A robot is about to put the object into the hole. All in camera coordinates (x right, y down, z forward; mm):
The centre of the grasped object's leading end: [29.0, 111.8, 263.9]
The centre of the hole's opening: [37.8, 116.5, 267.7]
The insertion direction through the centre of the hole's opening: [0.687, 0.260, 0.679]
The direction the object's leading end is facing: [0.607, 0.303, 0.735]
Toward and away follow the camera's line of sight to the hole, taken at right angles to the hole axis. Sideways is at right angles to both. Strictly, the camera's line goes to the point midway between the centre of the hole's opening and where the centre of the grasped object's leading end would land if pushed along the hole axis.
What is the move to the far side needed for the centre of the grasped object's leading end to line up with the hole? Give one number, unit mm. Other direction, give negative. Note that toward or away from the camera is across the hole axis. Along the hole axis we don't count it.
-3

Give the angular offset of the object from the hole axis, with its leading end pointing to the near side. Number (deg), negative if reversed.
-6

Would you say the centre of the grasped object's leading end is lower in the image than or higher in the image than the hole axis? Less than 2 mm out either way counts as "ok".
higher

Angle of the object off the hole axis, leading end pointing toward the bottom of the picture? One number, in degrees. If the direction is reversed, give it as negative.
1
